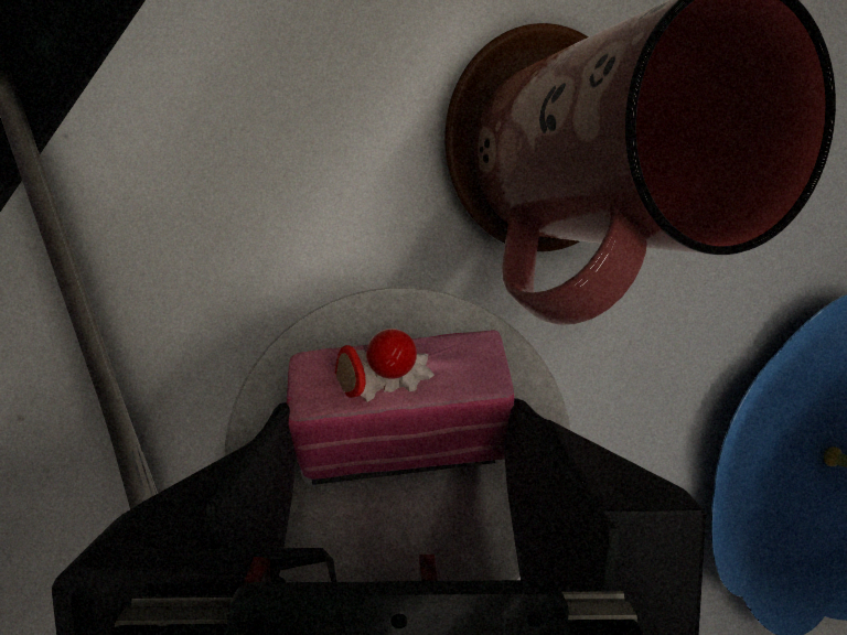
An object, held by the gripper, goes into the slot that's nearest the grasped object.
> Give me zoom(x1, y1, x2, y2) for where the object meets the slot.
zoom(150, 235, 550, 635)
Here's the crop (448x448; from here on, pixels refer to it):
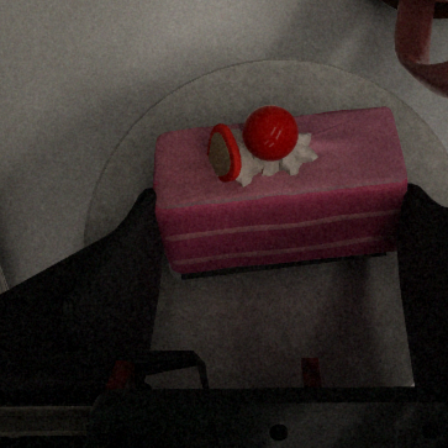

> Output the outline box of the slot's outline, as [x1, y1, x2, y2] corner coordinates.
[163, 159, 401, 288]

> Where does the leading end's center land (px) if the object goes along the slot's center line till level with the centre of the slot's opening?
(282, 226)

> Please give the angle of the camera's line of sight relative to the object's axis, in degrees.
30 deg

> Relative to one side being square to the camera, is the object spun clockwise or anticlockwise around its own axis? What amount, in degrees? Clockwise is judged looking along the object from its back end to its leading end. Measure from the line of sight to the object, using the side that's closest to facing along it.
Clockwise, 2 deg

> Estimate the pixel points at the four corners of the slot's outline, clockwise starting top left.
(163, 189), (380, 159), (401, 253), (168, 288)

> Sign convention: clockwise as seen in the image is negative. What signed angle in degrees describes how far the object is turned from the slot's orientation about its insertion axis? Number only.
-2

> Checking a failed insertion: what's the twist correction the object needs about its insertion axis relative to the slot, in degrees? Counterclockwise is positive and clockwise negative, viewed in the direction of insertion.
2°

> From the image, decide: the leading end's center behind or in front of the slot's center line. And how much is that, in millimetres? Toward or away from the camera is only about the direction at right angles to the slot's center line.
In front, 2.2 mm

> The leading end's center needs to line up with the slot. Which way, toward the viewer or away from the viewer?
Away

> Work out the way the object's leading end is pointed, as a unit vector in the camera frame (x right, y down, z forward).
[0.04, 0.65, 0.76]

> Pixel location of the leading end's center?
(282, 222)

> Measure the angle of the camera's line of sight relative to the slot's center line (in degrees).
19 deg

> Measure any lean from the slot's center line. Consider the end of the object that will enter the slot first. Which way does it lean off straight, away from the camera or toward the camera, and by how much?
Toward the camera, 11°

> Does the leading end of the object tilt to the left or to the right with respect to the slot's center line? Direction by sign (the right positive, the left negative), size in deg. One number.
+2

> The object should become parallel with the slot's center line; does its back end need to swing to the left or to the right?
Right

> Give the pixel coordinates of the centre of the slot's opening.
(279, 219)

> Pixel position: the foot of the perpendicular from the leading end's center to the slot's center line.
(279, 215)

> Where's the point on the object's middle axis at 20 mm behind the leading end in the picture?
(277, 186)

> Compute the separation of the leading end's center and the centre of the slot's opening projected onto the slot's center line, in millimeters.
4.1 mm
